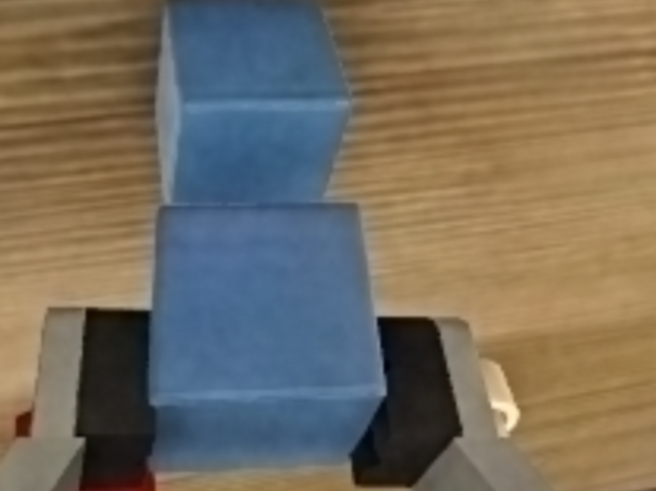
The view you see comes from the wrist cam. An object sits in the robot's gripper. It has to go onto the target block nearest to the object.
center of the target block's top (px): (257, 166)
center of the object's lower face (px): (252, 247)
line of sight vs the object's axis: 61 deg
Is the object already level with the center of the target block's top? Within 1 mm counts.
no
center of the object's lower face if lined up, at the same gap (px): (274, 243)
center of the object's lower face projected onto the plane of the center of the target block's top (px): (237, 170)
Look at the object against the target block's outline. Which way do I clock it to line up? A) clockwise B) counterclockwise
A
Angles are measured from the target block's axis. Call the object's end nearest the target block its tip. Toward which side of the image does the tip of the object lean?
Right
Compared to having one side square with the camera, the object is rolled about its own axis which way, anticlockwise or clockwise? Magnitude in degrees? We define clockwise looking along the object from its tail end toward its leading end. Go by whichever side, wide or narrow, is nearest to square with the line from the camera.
6 deg clockwise
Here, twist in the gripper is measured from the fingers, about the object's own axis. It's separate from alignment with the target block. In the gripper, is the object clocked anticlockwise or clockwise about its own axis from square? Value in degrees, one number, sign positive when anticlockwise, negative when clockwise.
6
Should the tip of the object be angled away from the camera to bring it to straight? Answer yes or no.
yes
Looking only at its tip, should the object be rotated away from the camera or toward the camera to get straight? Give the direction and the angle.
Away from the camera, 4°
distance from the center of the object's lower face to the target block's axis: 3.4 mm
